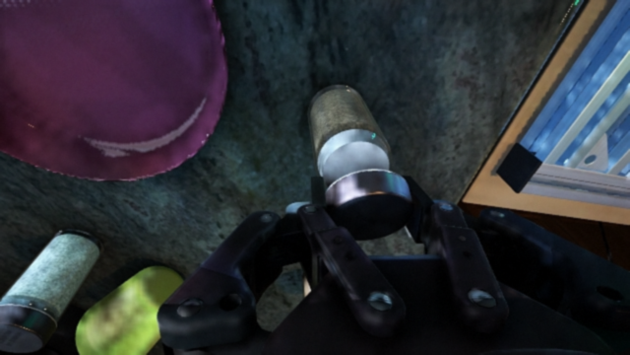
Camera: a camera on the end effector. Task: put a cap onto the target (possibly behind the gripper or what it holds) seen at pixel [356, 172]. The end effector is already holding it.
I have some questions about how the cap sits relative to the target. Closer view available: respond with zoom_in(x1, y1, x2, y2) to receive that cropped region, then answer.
zoom_in(300, 130, 470, 300)
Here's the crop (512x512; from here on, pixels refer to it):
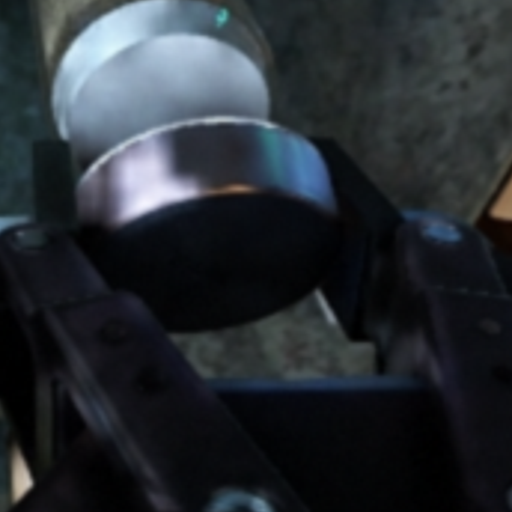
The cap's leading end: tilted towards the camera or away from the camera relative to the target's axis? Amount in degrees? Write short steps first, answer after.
Leading end at (197, 201)
10 mm back along its center line: (207, 249)
If it were straight, that would be at (209, 239)
The difference has a component of 9.6 px away from the camera
At about 4.33 px/mm, that's 9.6 / 4.33 = 2.2 mm
Its back end leans asin(2.2 / 10) = 13° that way, so its leading end points towards the camera
=> Towards, 13 degrees
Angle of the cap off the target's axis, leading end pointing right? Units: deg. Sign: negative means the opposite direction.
4
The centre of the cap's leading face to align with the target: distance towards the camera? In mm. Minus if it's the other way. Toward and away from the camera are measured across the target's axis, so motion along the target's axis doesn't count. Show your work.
Leading end at (197, 201), target at (170, 127)
Gap along the axis ≈ 11.3 mm
Pushed straight on, it lands at (184, 162)
Its miss has a component of 37.5 px away from the camera
Scale that way ≈ 4.32 px/mm
Offset = 37.5 / 4.32 = 8.7 mm
=> 8.7
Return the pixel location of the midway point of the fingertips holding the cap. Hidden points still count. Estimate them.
(179, 182)
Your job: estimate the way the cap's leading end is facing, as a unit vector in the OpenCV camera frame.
[-0.07, -0.76, 0.65]
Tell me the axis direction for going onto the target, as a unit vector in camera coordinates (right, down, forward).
[-0.07, -0.59, 0.81]
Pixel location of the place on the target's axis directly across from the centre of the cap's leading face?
(182, 165)
